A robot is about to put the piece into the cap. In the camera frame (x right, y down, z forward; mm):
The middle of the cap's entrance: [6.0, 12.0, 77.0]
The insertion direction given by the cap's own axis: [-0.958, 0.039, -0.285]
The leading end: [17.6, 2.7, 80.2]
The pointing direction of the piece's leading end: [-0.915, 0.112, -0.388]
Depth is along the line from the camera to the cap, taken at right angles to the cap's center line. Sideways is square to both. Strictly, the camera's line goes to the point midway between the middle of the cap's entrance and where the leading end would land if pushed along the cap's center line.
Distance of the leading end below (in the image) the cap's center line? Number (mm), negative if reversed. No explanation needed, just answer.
-8.8
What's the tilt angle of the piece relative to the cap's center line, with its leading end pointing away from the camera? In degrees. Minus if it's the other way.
-6
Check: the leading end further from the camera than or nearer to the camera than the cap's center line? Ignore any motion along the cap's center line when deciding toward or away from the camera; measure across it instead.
Nearer
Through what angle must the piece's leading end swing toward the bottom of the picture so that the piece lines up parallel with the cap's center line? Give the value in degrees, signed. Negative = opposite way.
-5
